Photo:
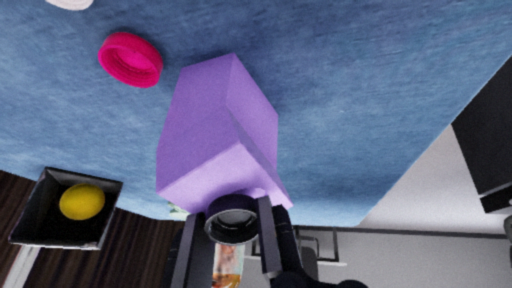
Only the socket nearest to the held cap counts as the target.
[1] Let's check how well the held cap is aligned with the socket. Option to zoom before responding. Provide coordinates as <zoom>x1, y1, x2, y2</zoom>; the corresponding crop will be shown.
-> <zoom>140, 120, 300, 280</zoom>
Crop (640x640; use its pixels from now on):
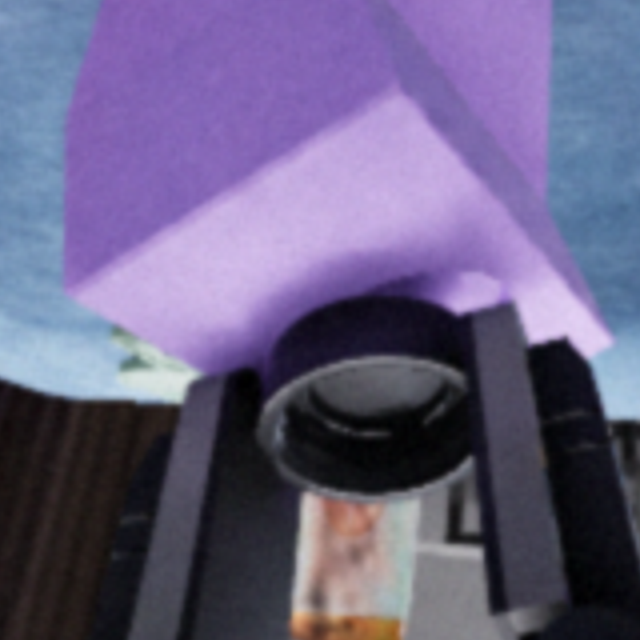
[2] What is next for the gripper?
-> Tilt the held cap's rear end 12° right and 8° to the far side, pivoting on its leading end. Shift the held cap 5.4 mm right and 2.8 mm to the far side. Then guide it straight in.
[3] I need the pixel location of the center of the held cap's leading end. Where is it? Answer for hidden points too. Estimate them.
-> x=378, y=366
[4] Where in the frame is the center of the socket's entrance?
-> x=414, y=343
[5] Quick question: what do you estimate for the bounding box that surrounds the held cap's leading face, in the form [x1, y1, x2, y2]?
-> [264, 288, 488, 434]
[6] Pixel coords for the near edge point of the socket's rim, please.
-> x=396, y=278
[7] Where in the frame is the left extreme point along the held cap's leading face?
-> x=268, y=384
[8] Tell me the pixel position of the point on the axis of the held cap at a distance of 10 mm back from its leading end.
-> x=379, y=433
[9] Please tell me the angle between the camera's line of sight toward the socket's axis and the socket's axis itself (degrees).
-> 57°
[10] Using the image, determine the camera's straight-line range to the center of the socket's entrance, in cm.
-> 12.9 cm
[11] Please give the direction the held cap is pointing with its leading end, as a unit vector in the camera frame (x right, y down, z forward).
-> [-0.09, -0.57, 0.82]
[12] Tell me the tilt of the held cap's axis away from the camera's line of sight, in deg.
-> 51°
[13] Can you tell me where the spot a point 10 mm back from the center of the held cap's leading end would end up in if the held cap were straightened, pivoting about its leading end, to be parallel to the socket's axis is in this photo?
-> x=397, y=434
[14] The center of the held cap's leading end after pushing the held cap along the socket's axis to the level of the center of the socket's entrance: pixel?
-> x=372, y=345
